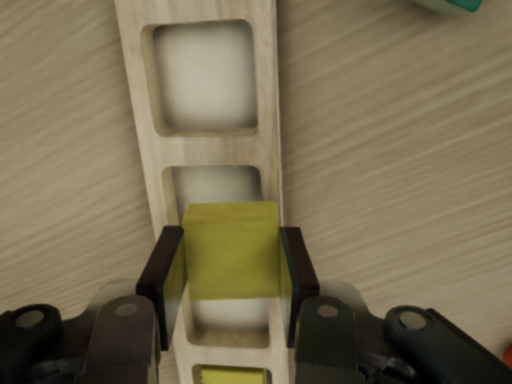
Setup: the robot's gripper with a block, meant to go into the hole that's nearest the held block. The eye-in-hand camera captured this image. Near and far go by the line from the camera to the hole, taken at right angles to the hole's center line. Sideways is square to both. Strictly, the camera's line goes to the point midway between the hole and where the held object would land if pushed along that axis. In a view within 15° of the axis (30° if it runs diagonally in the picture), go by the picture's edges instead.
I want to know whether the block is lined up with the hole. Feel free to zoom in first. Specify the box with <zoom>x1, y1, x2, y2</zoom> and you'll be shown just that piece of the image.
<zoom>120, 100, 350, 330</zoom>
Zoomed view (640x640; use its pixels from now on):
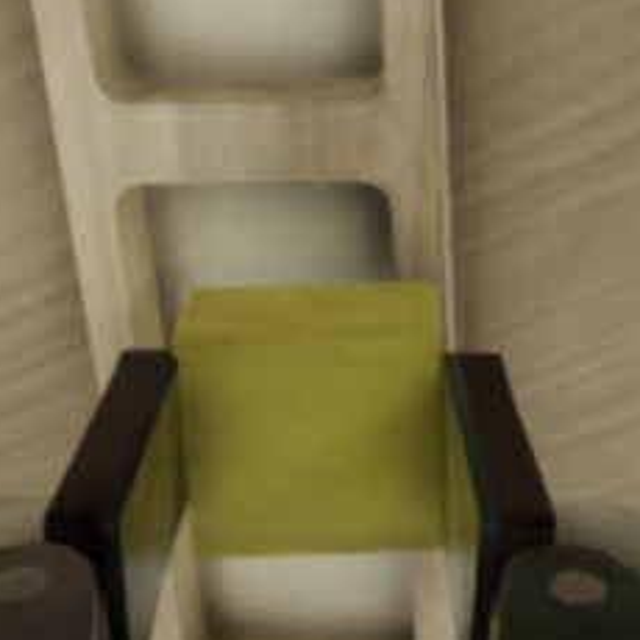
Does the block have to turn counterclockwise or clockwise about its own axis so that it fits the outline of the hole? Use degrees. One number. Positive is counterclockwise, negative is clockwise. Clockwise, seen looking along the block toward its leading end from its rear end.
1
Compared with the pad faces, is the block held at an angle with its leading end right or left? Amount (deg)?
0°
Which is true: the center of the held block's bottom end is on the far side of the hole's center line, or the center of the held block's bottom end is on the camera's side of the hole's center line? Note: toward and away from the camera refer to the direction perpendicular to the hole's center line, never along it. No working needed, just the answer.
Far side
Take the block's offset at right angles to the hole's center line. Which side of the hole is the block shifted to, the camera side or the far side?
The far side, 1 mm.
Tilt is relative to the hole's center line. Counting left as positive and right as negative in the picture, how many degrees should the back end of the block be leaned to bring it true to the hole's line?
7°
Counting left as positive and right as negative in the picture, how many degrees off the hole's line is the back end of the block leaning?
-7°
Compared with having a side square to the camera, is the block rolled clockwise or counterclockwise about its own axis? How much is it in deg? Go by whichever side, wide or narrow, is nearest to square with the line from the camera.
Counterclockwise, 7°
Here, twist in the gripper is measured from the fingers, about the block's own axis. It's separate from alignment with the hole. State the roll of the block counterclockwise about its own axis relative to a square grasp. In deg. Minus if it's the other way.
3
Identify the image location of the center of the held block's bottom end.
(317, 387)
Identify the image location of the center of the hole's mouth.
(261, 312)
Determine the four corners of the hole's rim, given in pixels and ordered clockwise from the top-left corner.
(111, 185), (391, 182), (403, 432), (147, 427)
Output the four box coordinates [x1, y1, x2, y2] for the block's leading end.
[189, 277, 435, 488]
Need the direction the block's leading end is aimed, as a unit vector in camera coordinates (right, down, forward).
[-0.02, -0.36, 0.93]
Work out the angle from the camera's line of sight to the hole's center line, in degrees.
29°
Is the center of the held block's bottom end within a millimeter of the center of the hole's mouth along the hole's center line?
No
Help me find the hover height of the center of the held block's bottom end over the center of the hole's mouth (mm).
12 mm
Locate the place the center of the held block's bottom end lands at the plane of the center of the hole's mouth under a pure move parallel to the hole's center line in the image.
(331, 347)
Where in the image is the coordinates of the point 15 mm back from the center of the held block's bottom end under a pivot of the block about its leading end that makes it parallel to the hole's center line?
(296, 446)
